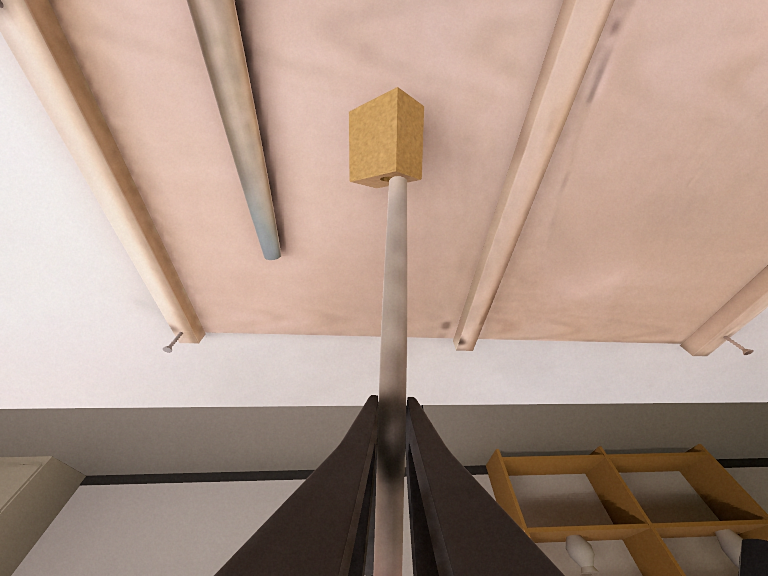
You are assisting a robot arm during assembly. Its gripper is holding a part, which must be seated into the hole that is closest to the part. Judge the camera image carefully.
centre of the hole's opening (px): (390, 179)
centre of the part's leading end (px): (398, 181)
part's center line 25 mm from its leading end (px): (396, 235)
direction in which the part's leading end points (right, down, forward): [0.03, -0.99, 0.16]
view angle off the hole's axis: 76.4°
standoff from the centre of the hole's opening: 3.0 mm
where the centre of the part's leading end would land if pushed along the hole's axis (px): (398, 174)
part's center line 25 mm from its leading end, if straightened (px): (397, 238)
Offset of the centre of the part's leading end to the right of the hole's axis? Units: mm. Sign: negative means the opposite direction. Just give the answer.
3.7
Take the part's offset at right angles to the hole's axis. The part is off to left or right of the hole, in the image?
Right
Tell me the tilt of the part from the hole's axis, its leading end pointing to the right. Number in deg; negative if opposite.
0.6
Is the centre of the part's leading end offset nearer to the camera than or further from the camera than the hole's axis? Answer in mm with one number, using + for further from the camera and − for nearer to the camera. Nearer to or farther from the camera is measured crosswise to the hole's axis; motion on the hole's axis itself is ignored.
-8.6
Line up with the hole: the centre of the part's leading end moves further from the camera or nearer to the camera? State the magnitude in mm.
8.6 mm further
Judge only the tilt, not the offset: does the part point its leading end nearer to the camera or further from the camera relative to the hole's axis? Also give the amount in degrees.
18.3° further
